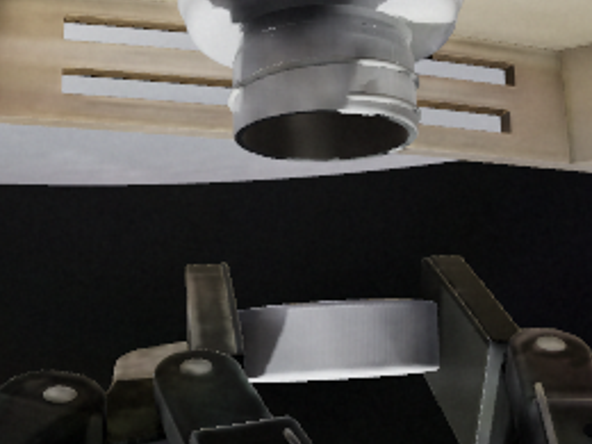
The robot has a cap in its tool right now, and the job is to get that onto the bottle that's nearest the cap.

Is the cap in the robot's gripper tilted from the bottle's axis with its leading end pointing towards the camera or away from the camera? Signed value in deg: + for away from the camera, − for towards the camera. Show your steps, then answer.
If it were straight, the cap would be seen about 84° from end-on
It's seen about 85° from end-on
Its tail end leans 85 - 84 = 1° away from the camera, so its leading end points towards the camera
So: -1
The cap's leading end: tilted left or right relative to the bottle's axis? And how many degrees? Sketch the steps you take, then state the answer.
Leading end at (327, 312)
10 mm back along its center line: (330, 368)
If it were straight, that would be at (327, 368)
The difference has a component of 3.0 px right
At about 5.63 px/mm, that's 3.0 / 5.63 = 0.5 mm
Its tail end leans asin(0.5 / 10) = 3° that way, so its leading end points left
So: 3° left
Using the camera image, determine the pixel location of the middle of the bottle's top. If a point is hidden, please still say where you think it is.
(325, 138)
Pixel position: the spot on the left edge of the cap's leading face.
(216, 318)
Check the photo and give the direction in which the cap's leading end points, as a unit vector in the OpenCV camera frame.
[-0.03, -0.98, 0.21]
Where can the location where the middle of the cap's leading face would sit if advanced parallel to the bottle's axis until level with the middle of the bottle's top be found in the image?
(325, 135)
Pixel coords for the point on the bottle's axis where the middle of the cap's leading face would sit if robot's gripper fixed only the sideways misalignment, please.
(328, 314)
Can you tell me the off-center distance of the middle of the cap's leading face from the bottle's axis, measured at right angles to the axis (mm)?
2.1
